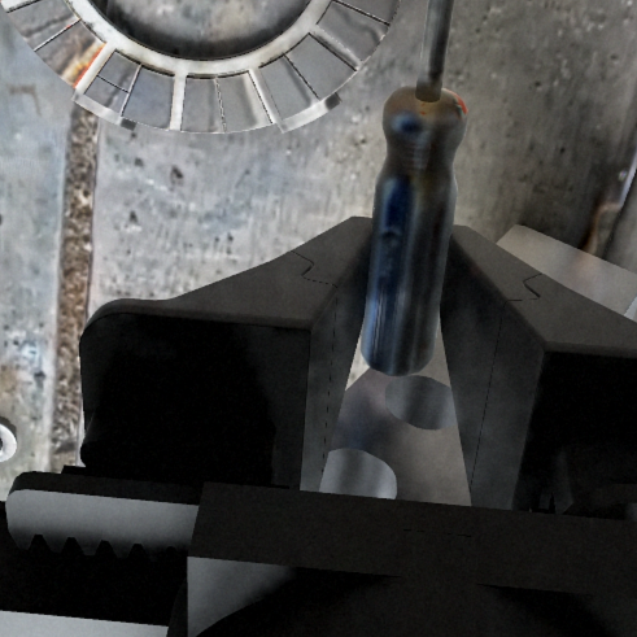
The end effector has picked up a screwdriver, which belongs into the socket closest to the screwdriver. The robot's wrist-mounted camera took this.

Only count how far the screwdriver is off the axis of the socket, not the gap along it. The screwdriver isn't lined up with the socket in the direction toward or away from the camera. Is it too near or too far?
Too far
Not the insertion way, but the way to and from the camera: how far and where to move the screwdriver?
5.8 mm closer to the camera
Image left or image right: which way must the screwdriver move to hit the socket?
Image right
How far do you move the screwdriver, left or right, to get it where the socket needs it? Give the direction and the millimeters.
7.4 mm right
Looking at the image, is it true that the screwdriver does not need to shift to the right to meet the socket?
No
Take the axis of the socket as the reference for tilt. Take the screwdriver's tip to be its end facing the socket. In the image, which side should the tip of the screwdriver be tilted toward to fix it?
Left
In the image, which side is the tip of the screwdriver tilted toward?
Right
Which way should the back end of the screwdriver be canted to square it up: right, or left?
It should be canted right.
